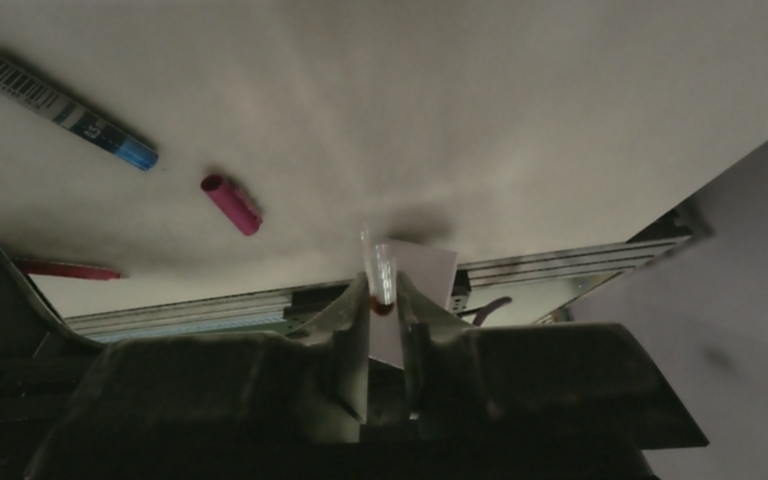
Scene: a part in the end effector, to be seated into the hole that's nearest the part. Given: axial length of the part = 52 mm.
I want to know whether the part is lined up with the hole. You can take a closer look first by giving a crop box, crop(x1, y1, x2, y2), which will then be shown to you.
crop(340, 230, 460, 350)
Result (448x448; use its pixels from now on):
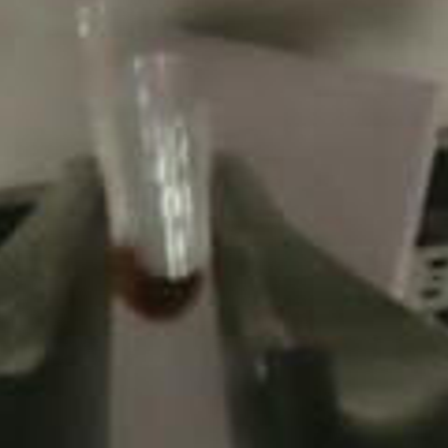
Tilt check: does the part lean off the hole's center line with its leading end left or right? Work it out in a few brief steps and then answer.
Leading end at [162, 239]
30 mm back along its center line: [150, 113]
If it were straight, that would be at [108, 174]
The difference has a component of 38.0 px right
At about 7.77 px/mm, that's 38.0 / 7.77 = 4.9 mm
Its tail end leans asin(4.9 / 30) = 9° that way, so its leading end points left
So: Left
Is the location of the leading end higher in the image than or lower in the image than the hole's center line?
Lower
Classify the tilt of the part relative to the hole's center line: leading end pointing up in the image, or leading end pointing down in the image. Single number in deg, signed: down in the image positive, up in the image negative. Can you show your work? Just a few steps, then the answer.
Leading end at [162, 239]
30 mm back along its center line: [150, 113]
If it were straight, that would be at [108, 174]
The difference has a component of 61.8 px up in the image
At about 7.5 px/mm, that's 61.8 / 7.5 = 8.2 mm
Its tail end leans asin(8.2 / 30) = 16° that way, so its leading end points down in the image
So: +16
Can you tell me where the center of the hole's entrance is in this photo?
[152, 278]
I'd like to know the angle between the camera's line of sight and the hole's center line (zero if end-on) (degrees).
19
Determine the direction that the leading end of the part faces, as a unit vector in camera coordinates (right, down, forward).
[0.05, 0.68, 0.73]
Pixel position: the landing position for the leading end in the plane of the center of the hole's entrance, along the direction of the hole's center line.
[202, 287]
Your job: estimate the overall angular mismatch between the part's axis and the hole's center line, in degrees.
19
